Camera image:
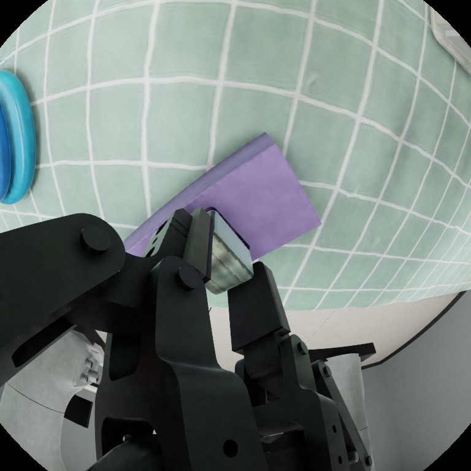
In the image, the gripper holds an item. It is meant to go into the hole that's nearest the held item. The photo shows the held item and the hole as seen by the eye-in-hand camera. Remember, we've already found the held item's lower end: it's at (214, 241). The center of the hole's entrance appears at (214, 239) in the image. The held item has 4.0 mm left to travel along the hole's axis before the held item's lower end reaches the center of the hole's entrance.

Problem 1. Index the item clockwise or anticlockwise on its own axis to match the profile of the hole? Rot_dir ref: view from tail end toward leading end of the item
Anticlockwise
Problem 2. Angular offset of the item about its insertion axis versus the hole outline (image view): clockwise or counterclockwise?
clockwise
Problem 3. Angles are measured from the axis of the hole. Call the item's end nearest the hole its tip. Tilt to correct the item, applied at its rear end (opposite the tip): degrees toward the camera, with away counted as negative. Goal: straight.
-3°
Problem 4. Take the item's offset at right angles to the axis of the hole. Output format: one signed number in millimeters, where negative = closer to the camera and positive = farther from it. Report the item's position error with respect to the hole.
-2
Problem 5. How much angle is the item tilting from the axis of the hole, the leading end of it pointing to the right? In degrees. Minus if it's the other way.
-3
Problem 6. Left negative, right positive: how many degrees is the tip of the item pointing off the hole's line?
-3°
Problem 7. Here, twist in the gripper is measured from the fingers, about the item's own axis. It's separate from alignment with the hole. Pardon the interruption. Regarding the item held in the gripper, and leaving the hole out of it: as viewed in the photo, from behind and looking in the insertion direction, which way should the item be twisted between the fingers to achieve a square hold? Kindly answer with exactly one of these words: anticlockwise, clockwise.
anticlockwise
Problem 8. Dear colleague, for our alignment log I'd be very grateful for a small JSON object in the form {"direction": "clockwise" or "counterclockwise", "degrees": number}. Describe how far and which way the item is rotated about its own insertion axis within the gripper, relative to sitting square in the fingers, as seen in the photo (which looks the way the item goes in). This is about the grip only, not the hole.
{"direction": "clockwise", "degrees": 8}
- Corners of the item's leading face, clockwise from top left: (176, 231), (213, 206), (250, 251), (215, 270)
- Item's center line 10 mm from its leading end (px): (214, 255)
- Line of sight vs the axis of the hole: 39°
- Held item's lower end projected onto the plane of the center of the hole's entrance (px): (215, 236)
